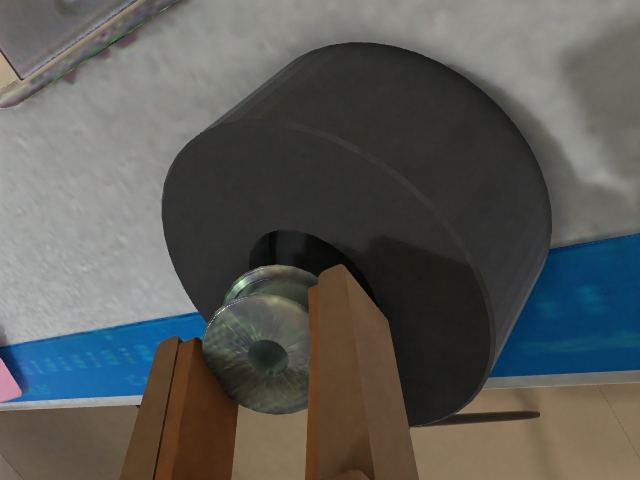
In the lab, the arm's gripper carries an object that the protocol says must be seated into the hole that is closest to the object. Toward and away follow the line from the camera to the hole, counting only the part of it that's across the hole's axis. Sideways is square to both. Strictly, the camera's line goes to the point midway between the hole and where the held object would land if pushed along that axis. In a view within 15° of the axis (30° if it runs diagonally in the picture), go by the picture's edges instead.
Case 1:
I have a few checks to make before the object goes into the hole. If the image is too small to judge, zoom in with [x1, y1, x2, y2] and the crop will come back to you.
[230, 190, 460, 420]
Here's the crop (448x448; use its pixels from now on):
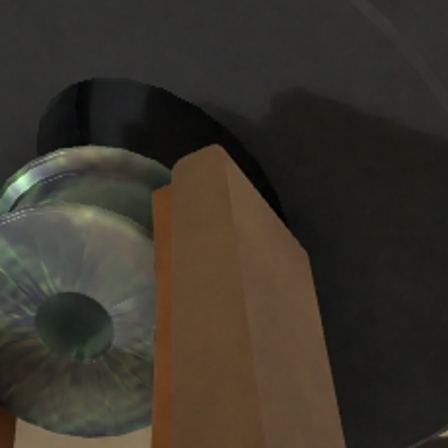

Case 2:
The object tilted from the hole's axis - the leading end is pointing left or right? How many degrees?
Left, 8°

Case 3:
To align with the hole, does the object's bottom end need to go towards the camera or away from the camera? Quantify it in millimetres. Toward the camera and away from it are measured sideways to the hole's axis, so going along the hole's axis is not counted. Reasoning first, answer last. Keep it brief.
Leading end at (105,257), hole at (158,198)
Gap along the axis ≈ 8.8 mm
Pushed straight in, it lands at (158,192)
Its miss has a component of 4.7 px towards the camera
Scale that way ≈ 7.17 px/mm
Offset = 4.7 / 7.17 = 0.7 mm
=> Away, 0.7 mm

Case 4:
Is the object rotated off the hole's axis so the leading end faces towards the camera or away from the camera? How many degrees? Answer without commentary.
Away, 23°

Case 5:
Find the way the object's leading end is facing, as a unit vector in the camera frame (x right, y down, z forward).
[0.18, -0.40, 0.90]

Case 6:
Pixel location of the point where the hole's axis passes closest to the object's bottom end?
(105,263)

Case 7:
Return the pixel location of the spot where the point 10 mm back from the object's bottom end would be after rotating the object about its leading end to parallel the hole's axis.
(38,338)
